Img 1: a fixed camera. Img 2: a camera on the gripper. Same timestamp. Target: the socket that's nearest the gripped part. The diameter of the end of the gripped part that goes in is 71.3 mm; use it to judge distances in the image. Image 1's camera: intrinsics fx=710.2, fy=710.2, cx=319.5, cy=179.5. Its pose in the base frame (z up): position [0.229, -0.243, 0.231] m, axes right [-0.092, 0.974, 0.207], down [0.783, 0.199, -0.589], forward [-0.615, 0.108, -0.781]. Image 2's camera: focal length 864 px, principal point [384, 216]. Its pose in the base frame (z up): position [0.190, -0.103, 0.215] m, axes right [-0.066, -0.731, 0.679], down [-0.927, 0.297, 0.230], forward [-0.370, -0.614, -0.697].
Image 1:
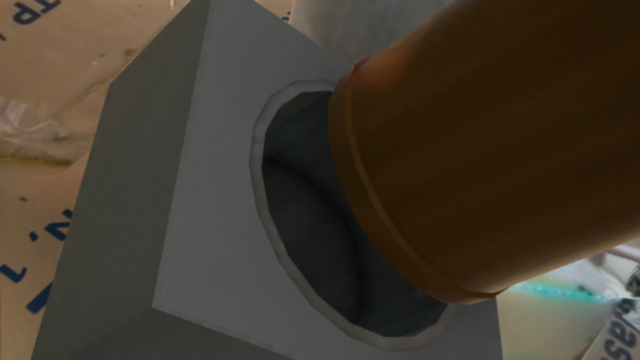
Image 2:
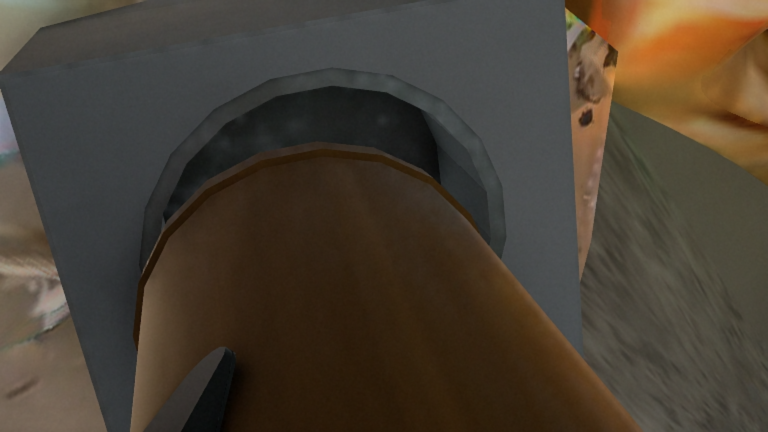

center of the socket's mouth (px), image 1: [368, 206]
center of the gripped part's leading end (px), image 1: [419, 180]
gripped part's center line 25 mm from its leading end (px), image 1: [496, 139]
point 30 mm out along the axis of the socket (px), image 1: [454, 159]
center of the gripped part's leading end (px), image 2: [316, 304]
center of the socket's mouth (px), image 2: [331, 250]
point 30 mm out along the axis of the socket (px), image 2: [358, 312]
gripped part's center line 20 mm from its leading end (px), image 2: [331, 353]
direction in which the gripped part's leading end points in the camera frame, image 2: [-0.21, -0.36, 0.91]
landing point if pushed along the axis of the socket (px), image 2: [307, 278]
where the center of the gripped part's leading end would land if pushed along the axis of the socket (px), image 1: [384, 200]
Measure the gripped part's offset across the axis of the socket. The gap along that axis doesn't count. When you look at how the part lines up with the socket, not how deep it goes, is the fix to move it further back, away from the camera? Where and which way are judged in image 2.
No
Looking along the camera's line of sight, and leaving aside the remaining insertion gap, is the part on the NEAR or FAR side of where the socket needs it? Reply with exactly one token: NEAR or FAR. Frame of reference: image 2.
FAR
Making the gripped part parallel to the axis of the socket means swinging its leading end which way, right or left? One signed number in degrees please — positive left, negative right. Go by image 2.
1
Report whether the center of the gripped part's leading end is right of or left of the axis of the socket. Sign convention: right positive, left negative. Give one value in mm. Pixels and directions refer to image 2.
-7
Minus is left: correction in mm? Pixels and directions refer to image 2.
7 mm
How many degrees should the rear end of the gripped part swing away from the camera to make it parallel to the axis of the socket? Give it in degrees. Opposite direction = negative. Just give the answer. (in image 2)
0
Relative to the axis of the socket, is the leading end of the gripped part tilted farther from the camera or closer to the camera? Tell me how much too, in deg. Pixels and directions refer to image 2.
0°
